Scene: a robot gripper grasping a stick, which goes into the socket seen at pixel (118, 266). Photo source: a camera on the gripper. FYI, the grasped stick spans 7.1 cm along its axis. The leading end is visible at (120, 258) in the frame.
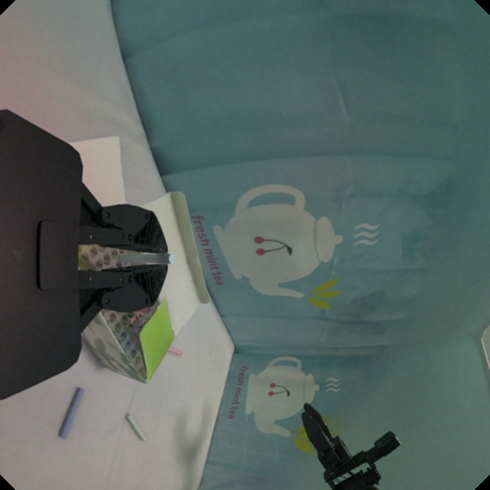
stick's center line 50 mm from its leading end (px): (154, 258)
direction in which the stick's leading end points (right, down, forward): [-0.94, 0.03, 0.34]
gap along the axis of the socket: 2.4 mm
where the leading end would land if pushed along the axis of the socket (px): (118, 258)
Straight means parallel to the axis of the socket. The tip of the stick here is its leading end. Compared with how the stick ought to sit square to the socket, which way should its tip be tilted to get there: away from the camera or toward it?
Toward it
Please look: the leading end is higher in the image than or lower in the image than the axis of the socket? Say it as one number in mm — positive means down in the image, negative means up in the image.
-8.7
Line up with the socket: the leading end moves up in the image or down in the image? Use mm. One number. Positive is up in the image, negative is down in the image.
-8.7
